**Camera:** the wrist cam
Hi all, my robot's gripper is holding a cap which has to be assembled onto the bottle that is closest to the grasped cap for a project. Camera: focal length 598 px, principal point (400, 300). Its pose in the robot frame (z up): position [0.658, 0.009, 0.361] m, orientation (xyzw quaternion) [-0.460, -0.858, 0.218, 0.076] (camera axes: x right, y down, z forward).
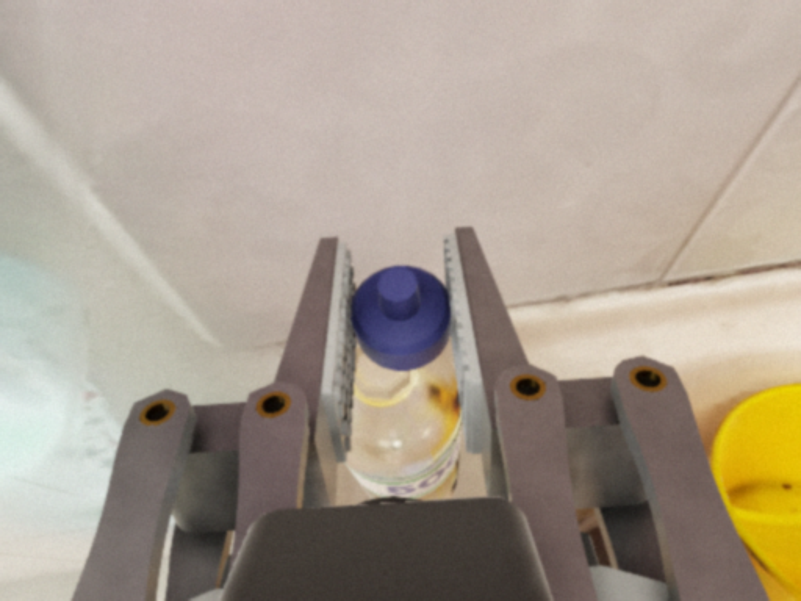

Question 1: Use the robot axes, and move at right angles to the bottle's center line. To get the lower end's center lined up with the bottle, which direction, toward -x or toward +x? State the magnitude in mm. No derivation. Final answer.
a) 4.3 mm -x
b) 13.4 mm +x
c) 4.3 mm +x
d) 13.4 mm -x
c
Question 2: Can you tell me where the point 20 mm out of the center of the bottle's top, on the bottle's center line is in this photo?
(372, 336)
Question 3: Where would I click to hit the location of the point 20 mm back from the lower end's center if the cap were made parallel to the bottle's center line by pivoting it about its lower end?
(397, 290)
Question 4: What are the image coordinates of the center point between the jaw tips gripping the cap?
(399, 276)
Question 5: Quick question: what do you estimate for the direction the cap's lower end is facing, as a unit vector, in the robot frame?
[0.03, 0.01, -1.00]
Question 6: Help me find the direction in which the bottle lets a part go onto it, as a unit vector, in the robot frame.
[0.00, 0.00, -1.00]
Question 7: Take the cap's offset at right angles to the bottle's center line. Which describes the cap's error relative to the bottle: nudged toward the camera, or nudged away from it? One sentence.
It's nudged toward the camera.
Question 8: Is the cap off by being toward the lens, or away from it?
Toward the lens, 2.9 mm.
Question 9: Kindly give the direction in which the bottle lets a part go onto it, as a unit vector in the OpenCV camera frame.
[0.07, 0.44, 0.89]
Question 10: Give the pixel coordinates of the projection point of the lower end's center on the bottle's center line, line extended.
(368, 323)
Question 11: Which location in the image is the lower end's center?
(403, 326)
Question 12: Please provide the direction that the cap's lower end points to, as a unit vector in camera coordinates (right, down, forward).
[0.06, 0.47, 0.88]
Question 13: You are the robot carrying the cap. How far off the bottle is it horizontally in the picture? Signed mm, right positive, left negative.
+8.7 mm
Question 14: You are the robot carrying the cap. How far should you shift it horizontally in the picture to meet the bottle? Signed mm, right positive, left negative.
-8.7 mm
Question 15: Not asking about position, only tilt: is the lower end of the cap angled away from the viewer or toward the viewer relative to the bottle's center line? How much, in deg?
toward, 2°
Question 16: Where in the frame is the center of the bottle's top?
(379, 362)
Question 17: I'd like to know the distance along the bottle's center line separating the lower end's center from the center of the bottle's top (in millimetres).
28.8 mm
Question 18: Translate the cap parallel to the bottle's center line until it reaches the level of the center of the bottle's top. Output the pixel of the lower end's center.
(409, 364)
